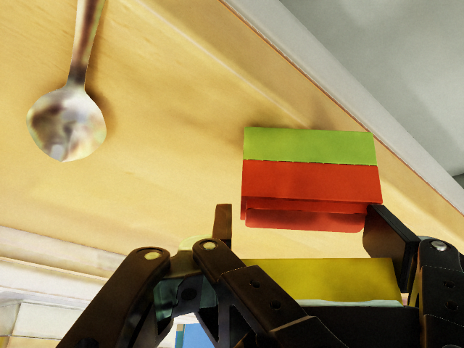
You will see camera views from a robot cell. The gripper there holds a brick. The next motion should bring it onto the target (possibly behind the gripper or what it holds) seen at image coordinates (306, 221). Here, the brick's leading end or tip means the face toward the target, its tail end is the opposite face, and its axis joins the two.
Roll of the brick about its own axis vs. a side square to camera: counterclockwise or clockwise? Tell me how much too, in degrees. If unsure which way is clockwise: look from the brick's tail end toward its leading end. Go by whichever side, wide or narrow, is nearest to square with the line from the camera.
12 deg clockwise

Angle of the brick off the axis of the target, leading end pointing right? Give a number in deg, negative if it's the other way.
-4

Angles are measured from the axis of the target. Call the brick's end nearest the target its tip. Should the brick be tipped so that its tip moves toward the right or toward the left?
Its tip should move toward the right.

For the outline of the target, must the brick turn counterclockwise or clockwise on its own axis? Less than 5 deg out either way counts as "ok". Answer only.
ok

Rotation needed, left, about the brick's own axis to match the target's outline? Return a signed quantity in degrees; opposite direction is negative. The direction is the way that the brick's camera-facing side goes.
+1

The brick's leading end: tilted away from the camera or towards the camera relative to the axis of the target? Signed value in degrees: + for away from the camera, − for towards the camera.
0

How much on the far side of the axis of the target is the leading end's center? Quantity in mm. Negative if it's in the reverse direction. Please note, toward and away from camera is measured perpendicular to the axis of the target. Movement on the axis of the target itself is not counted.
-12.3

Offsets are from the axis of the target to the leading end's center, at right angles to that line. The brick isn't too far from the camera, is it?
No, it isn't.

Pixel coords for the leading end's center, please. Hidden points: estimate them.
(302, 268)

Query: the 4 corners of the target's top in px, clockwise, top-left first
(245, 207), (377, 214), (358, 233), (244, 227)

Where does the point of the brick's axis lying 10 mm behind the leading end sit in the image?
(305, 292)

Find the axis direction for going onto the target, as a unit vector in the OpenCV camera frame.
[0.06, -0.89, 0.46]

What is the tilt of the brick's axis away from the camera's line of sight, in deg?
77

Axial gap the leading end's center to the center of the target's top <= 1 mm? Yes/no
No

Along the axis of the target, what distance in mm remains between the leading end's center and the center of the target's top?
25.2 mm

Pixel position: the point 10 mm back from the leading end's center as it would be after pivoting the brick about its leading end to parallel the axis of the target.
(303, 292)

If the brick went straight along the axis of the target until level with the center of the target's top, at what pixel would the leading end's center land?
(300, 212)

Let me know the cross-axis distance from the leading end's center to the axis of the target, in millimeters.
12.5
